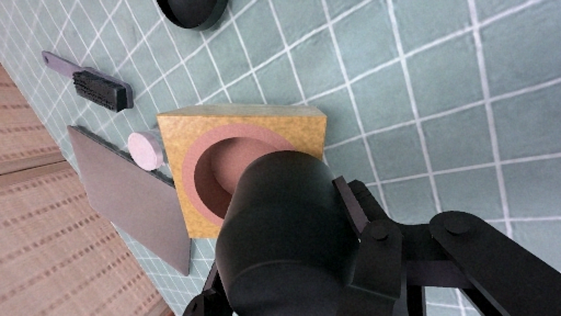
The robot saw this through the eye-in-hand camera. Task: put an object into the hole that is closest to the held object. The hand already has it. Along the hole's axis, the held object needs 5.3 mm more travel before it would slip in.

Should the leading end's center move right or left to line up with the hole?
Left

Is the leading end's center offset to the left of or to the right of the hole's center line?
Right

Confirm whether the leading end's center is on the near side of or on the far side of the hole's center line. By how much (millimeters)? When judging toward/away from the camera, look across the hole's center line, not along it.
Far side, 1.0 mm

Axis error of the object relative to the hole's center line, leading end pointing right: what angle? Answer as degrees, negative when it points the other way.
0.7

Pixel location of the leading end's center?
[287, 198]

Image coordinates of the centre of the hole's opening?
[245, 186]

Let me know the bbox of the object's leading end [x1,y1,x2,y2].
[236, 150, 339, 236]

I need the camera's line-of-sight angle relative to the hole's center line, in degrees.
34.9°

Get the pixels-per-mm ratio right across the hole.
1.3

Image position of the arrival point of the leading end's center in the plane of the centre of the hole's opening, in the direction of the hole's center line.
[287, 194]

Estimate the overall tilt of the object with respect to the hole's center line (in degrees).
0.8°
